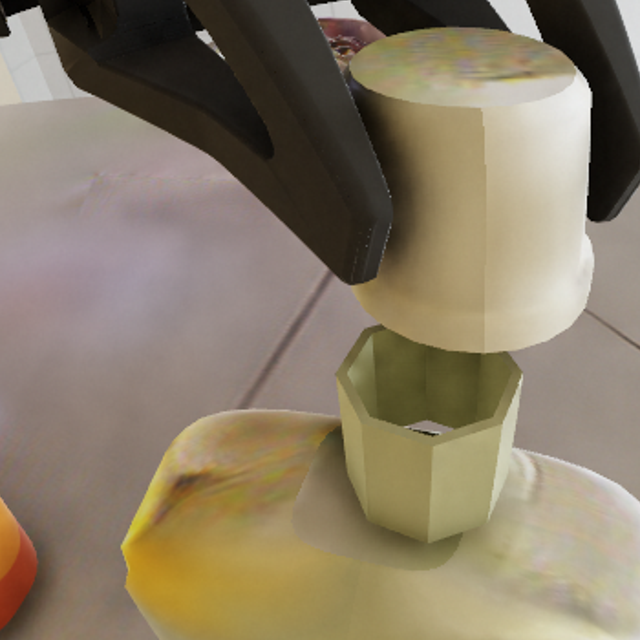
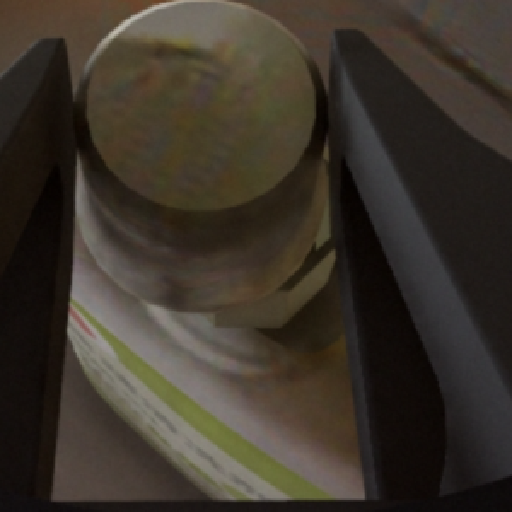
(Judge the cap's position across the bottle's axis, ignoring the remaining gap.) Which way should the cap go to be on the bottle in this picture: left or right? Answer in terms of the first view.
left
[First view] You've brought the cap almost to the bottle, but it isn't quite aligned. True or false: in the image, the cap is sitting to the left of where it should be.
False
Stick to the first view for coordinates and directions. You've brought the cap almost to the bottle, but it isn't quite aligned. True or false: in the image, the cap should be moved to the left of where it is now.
True
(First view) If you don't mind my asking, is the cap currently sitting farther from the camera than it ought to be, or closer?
farther
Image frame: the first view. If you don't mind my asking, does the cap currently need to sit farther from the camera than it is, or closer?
closer
